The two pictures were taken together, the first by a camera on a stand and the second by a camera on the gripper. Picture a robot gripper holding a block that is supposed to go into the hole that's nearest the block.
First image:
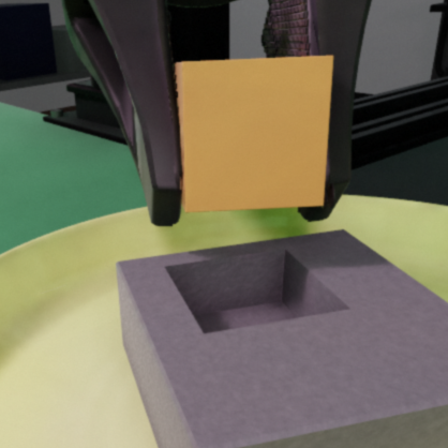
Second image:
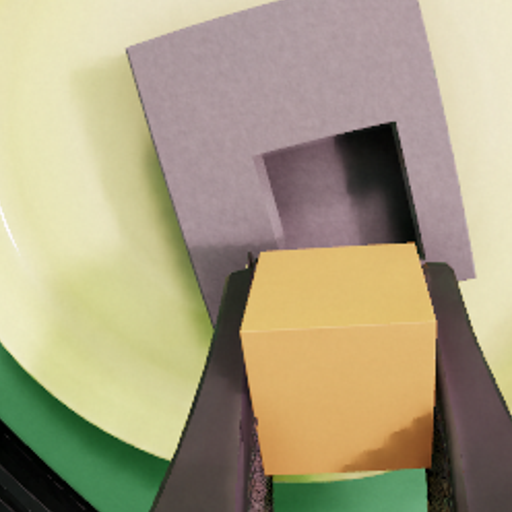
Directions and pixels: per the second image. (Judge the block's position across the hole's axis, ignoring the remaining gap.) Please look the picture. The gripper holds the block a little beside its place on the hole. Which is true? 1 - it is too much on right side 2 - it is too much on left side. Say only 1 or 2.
2
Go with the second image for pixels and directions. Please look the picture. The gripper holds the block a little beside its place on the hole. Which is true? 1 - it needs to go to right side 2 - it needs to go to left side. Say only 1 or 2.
1
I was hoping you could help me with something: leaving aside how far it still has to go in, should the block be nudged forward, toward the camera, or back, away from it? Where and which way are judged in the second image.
forward
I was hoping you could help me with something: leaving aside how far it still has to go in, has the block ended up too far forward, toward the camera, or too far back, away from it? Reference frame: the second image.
back
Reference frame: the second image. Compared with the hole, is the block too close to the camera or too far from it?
Too far
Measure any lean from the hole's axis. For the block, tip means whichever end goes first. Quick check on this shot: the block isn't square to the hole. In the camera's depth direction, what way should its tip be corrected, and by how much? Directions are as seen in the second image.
Away from the camera, 7°
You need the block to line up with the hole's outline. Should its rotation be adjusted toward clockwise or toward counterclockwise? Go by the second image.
It should be adjusted toward counterclockwise.
